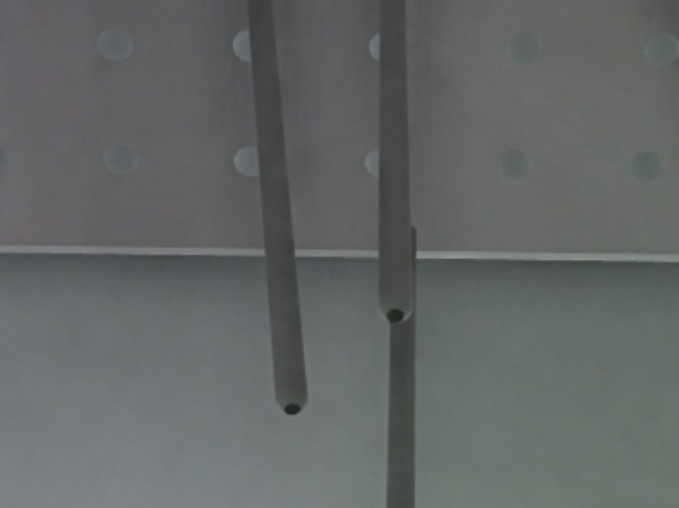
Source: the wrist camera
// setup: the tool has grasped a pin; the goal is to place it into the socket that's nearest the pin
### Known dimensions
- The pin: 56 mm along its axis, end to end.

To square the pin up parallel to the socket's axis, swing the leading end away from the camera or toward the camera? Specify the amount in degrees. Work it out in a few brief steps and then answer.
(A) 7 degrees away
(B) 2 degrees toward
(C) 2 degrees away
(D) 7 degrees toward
If it were straight, the pin would be seen about 33° from end-on
It's seen about 40° from end-on
Its rear end leans 40 - 33 = 7° away from the camera, so its leading end points toward the camera
Answer: A
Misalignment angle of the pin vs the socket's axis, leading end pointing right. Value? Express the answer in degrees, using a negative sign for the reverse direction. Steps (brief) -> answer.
Leading end at x=404, y=226
20 mm back along its center line: x=401, y=438
If it were straight, that would be at x=407, y=405
The difference has a component of 6.2 px left
At about 16.49 px/mm, that's 6.2 / 16.49 = 0.4 mm
Its rear end leans asin(0.4 / 20) = 1° that way, so its leading end points right
Answer: 1
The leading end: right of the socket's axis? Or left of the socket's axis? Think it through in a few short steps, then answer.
Leading end at x=404, y=226, socket at x=382, y=162
Gap along the axis ≈ 12.6 mm
Pushed straight in, it lands at x=402, y=135
Its miss has a component of 20.6 px right
Scale that way ≈ 13.36 px/mm
Offset = 20.6 / 13.36 = 1.5 mm
Answer: Right
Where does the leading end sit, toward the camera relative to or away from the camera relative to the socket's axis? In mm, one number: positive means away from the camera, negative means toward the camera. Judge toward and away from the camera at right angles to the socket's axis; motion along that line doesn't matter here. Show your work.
Leading end at x=404, y=226, socket at x=382, y=162
Gap along the axis ≈ 12.6 mm
Pushed straight in, it lands at x=402, y=135
Its miss has a component of 27.0 px toward the camera
Scale that way ≈ 11.53 px/mm
Offset = 27.0 / 11.53 = 2.3 mm
Answer: -2.3
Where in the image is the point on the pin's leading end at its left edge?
x=392, y=226
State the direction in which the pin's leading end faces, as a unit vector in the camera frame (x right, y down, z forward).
[0.05, -0.67, 0.74]
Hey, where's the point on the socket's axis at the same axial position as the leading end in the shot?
x=382, y=255
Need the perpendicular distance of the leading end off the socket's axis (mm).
2.8 mm
